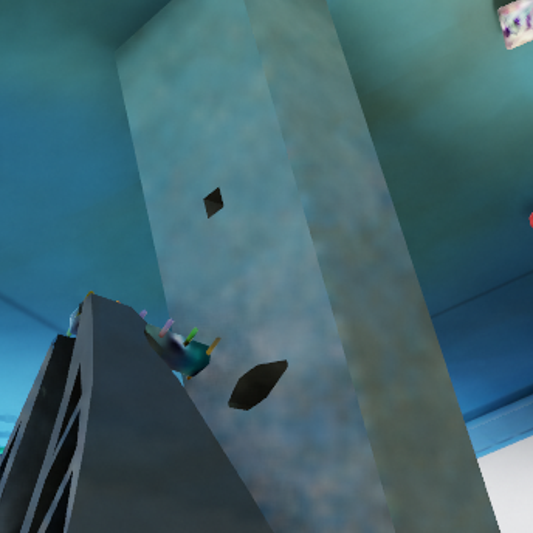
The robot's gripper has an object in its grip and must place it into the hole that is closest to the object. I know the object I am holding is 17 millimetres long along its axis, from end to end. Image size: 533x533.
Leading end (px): [210, 361]
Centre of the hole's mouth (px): [257, 384]
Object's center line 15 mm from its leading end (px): [91, 317]
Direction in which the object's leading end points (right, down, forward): [0.80, 0.39, 0.46]
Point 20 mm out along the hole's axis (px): [120, 358]
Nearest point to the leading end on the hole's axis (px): [211, 375]
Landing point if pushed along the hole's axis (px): [256, 370]
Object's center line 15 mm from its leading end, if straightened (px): [104, 340]
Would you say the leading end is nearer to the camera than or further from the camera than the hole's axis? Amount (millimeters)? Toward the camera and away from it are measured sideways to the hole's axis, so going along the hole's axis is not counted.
Further, 0.6 mm
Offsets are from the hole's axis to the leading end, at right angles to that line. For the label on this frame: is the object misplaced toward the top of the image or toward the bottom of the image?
Top
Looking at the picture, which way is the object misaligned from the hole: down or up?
Up
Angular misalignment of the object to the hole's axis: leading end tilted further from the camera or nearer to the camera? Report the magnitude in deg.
Nearer, 14°
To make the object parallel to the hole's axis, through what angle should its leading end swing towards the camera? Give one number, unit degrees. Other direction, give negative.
-14
